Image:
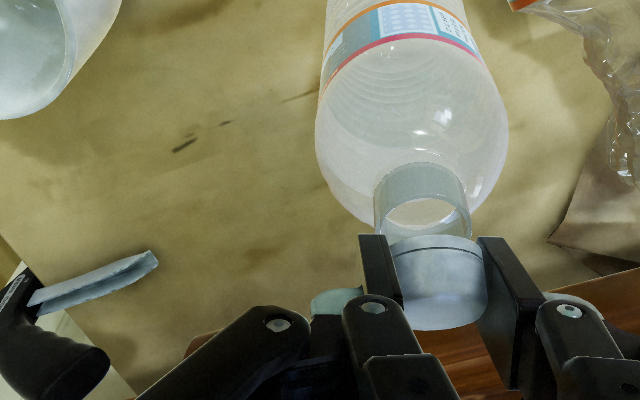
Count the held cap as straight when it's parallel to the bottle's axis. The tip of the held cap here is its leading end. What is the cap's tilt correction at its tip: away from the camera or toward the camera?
The tip needs 25° away from the camera.
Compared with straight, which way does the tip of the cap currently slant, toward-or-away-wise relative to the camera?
Toward the camera
